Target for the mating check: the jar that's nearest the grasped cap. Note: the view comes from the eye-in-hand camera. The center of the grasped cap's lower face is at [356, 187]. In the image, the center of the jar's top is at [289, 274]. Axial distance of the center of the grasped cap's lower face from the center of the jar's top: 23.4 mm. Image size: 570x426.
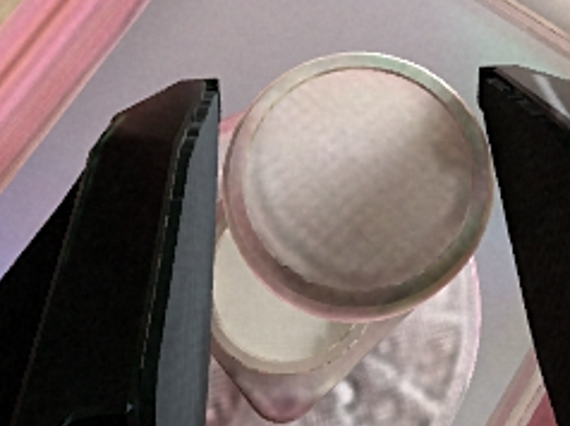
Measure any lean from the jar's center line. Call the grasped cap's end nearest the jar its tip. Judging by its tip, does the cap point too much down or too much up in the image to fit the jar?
down

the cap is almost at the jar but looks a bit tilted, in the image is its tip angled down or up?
its tip is angled down.

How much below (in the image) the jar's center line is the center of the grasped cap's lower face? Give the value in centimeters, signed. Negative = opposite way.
-1.0

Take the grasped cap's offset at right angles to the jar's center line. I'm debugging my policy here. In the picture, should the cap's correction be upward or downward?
Downward

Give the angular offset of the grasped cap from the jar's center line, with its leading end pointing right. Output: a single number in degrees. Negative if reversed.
-2

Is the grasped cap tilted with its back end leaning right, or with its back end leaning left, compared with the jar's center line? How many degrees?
2 degrees right

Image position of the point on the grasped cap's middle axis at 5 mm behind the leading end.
[359, 175]

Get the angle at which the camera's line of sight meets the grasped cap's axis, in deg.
16

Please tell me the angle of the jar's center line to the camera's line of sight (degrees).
3

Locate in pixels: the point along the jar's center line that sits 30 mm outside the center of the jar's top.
[273, 277]

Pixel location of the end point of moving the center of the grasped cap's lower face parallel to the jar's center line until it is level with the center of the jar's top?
[354, 200]

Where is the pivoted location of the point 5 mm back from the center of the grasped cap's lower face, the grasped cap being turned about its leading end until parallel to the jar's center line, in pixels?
[357, 183]
